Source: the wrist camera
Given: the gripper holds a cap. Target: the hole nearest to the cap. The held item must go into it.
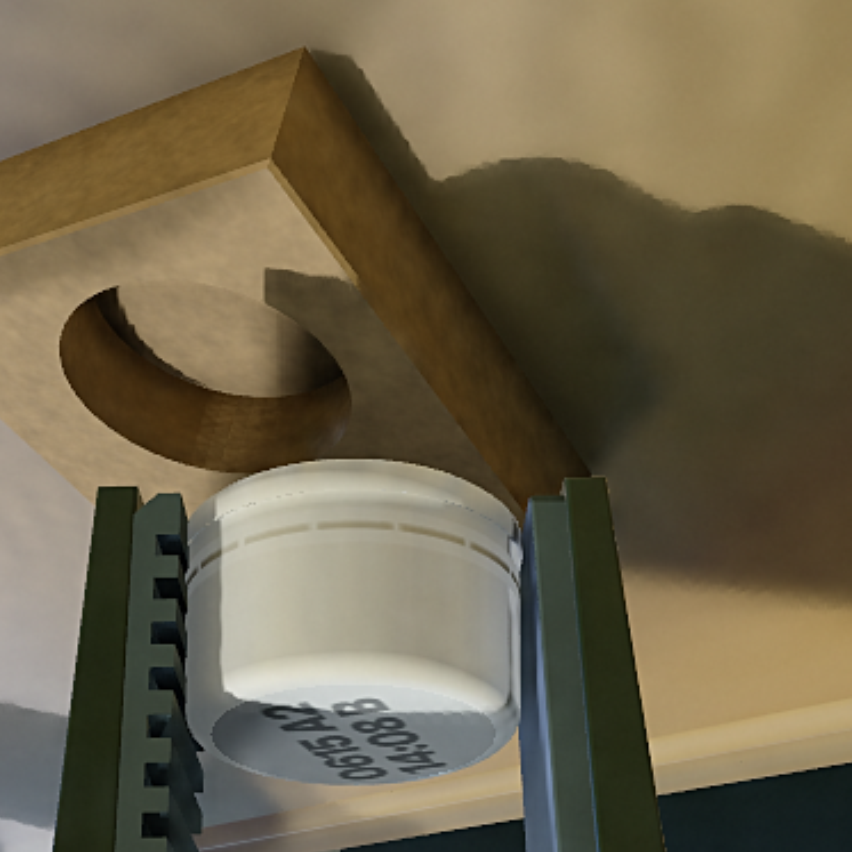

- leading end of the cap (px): (350, 540)
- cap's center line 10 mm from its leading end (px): (351, 637)
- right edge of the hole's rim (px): (349, 422)
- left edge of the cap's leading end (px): (180, 526)
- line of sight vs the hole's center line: 53.5 deg
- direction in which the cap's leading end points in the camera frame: [0.01, -0.87, 0.49]
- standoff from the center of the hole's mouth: 22.9 mm
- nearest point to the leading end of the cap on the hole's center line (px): (151, 558)
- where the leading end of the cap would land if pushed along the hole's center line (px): (391, 355)
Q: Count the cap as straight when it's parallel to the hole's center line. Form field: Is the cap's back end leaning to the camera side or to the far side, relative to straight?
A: The back end leans 2.9° to the far side.
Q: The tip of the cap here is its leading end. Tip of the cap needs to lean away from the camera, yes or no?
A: Yes
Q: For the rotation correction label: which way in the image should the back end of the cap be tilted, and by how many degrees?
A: Left, 11.5°
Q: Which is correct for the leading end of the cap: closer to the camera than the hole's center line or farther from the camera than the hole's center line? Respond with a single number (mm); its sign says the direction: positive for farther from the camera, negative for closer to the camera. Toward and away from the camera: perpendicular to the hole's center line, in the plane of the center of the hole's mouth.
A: -13.1
